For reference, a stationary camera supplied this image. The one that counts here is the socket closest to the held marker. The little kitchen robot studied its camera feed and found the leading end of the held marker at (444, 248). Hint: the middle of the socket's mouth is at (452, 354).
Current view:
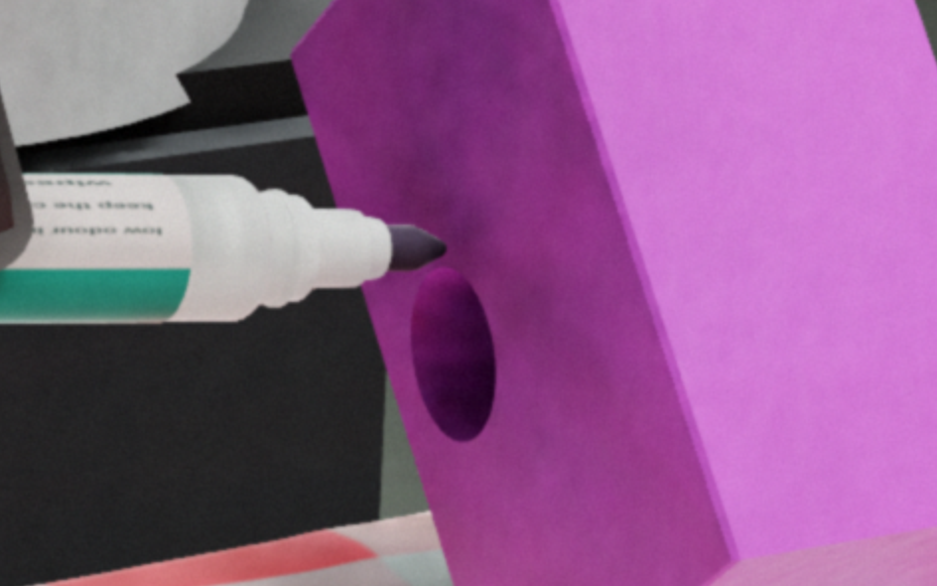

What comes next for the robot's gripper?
Tilt the held marker's tail end 6 deg down in the image, pivoting on its leading end. Move the held marker 12.2 mm down in the image and 4.4 mm away from the camera. Then slide it straight in.
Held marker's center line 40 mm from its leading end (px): (126, 248)
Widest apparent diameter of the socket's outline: 176 px
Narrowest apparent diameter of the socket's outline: 82 px
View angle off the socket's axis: 62 deg
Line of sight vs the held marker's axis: 60 deg
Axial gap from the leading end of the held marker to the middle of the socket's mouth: 1.5 mm
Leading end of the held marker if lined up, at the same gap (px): (441, 356)
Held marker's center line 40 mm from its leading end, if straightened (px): (124, 289)
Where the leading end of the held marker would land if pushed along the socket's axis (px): (456, 246)
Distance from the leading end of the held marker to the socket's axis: 12.9 mm
